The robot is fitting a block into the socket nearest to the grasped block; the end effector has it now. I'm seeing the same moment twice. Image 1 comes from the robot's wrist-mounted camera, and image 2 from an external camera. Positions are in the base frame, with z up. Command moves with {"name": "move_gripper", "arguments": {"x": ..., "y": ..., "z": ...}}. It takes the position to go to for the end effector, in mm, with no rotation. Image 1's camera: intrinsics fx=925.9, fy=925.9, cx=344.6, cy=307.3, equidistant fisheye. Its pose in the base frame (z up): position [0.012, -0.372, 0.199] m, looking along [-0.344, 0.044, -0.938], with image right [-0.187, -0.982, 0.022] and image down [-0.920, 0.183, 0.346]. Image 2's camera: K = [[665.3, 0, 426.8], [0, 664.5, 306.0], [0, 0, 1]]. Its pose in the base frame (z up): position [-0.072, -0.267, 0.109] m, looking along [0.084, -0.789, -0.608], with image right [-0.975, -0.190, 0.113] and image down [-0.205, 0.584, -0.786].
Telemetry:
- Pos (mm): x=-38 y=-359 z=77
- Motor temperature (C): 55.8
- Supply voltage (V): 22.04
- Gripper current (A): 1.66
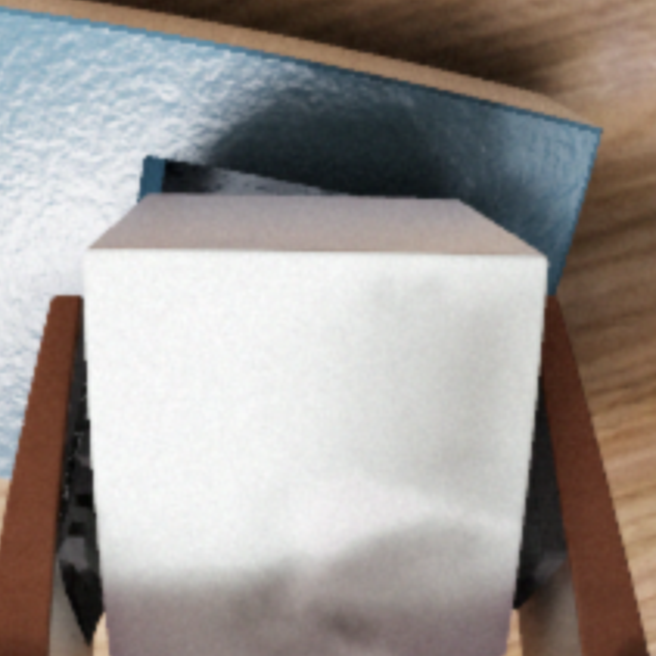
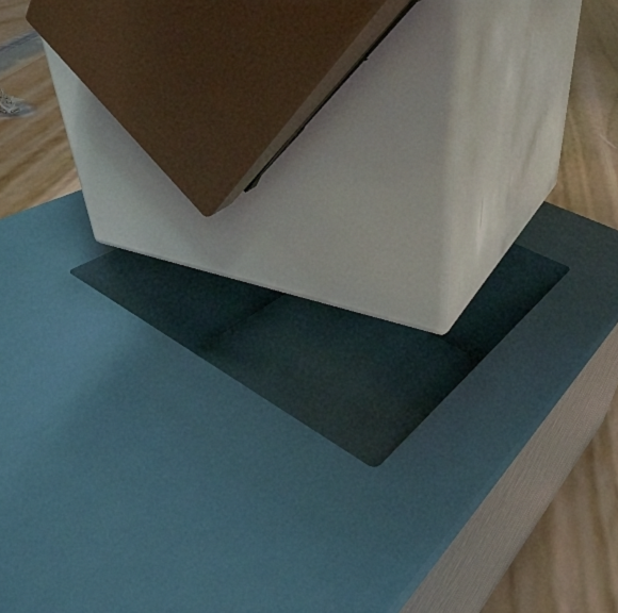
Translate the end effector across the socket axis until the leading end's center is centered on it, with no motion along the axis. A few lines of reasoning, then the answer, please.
Now at x=-38 y=-359 z=77
Move by x=0 y=5 z=0
x: -38 + 0 = -38
y: -359 + 5 = -354
z: 77 + 0 = 77
Answer: {"name": "move_gripper", "arguments": {"x": -38, "y": -354, "z": 77}}
